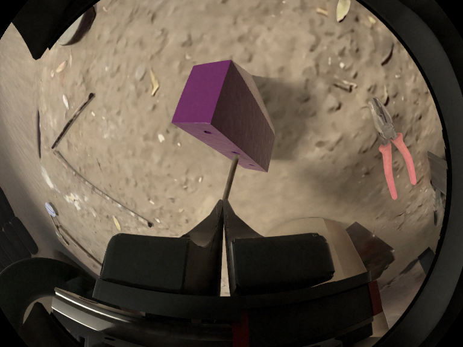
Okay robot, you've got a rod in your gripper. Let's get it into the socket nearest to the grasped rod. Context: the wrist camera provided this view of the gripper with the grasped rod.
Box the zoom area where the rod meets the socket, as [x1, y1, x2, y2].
[190, 100, 290, 200]
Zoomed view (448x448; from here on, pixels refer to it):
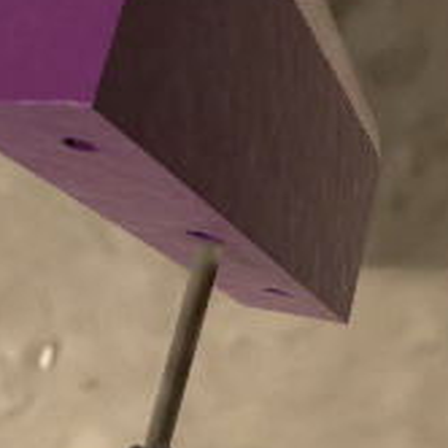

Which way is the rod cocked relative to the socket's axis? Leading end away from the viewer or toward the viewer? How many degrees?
toward, 9°

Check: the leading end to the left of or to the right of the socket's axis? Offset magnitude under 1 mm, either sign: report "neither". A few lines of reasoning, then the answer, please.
Leading end at (211, 246), socket at (202, 235)
Gap along the axis ≈ 1.0 mm
Pushed straight in, it lands at (212, 241)
Its miss has a component of 11.1 px to the right
Scale that way ≈ 5.46 px/mm
Offset = 11.1 / 5.46 = 2.0 mm
Final answer: right

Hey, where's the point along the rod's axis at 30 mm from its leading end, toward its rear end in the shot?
(168, 402)

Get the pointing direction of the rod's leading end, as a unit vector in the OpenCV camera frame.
[0.26, -0.96, -0.05]
